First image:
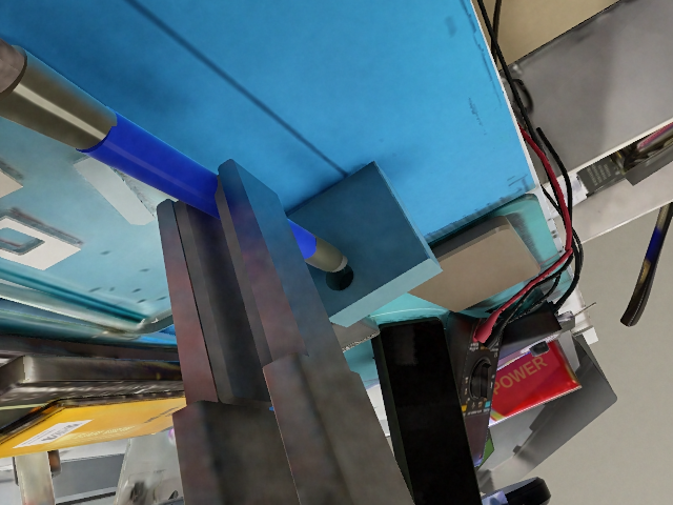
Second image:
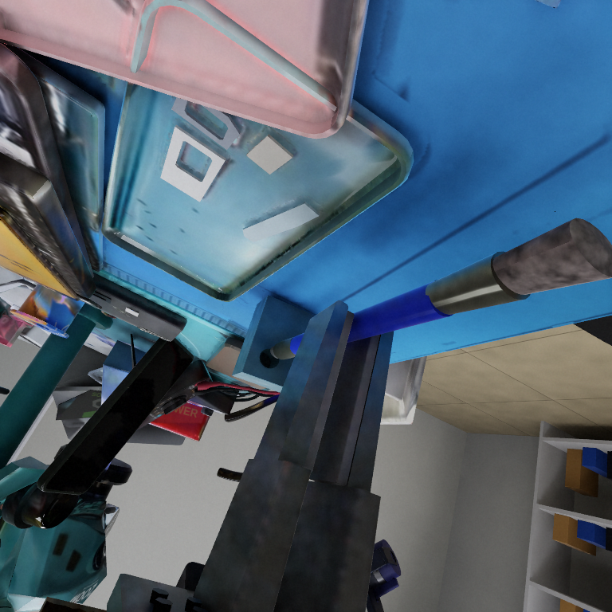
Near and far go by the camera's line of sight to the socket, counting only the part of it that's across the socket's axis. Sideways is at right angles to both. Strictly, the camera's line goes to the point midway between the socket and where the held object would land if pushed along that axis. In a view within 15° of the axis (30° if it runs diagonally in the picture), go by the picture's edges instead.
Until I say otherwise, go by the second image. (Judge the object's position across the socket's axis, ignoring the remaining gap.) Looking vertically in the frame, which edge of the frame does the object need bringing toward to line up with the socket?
The bottom edge
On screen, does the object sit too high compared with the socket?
Yes
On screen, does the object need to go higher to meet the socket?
No
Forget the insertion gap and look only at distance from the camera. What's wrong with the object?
Too far from the camera.
